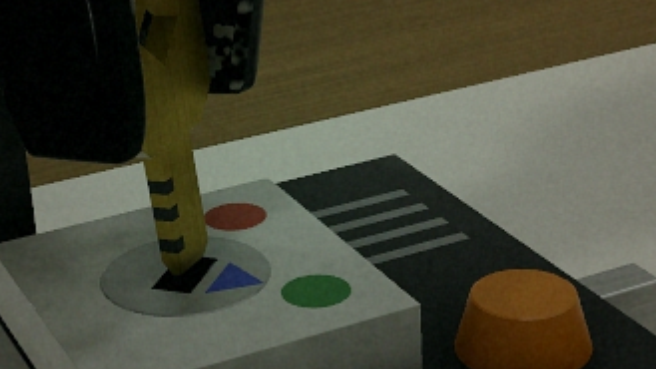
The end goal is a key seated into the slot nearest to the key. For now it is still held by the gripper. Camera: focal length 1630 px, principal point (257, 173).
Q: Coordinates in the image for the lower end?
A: (188, 265)
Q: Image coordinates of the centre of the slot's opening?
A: (185, 273)
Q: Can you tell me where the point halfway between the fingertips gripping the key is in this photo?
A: (138, 107)
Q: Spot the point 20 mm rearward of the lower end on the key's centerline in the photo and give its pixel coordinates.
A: (169, 161)
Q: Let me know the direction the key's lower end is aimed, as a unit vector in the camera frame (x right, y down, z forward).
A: [0.15, 0.91, 0.38]
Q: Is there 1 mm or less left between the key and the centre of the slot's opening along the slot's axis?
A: yes
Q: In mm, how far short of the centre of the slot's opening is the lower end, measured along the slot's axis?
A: 0.4 mm
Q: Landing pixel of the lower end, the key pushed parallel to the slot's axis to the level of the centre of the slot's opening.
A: (188, 267)
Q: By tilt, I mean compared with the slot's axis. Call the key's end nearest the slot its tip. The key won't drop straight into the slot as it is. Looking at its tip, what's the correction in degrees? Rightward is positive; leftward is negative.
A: -5°
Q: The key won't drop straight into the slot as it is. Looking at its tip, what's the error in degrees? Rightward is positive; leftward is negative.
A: +5°
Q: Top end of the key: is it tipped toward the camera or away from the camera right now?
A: away
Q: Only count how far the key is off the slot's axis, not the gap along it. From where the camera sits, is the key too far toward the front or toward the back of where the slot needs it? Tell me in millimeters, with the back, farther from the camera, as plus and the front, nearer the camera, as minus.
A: +2.2 mm
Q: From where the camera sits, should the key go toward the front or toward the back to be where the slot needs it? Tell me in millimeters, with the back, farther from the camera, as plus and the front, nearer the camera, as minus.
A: -2.2 mm
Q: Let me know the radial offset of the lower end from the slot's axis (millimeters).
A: 2.2
